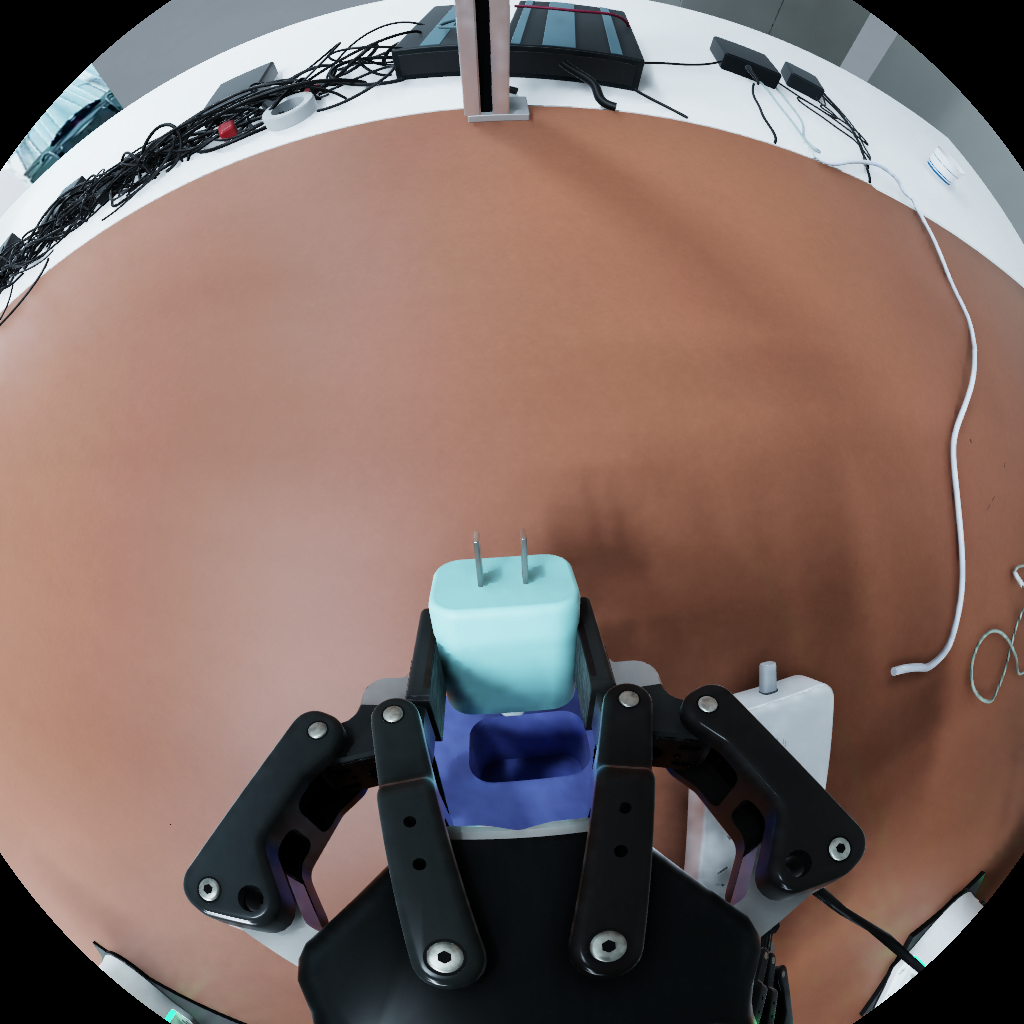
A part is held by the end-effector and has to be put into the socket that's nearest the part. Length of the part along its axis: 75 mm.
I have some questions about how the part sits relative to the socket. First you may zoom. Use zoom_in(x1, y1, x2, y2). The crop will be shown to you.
zoom_in(290, 430, 670, 810)
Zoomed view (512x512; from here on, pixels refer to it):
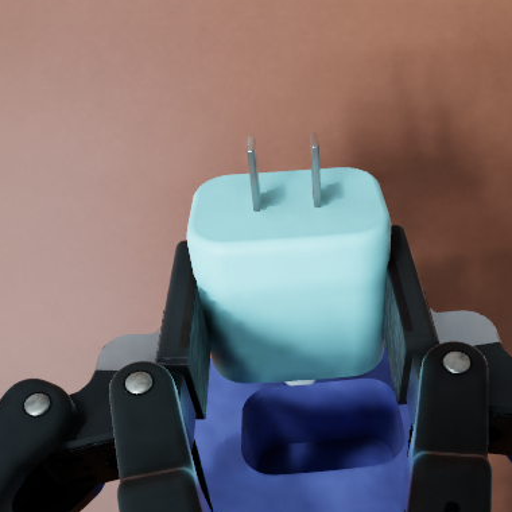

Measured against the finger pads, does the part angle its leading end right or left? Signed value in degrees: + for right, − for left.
0

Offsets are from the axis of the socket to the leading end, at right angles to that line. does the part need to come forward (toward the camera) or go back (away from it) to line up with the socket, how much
forward, 9.2 mm

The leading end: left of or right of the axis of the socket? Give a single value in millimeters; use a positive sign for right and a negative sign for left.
-4.4

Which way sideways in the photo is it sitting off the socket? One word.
left

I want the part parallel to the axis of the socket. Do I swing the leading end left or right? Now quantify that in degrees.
Right, 1 degree

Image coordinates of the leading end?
[300, 379]

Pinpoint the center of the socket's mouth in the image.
[321, 424]

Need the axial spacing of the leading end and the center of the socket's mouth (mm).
10.2 mm

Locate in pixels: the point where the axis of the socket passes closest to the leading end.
[319, 404]

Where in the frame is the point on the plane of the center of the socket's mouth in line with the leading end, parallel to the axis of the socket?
[302, 400]
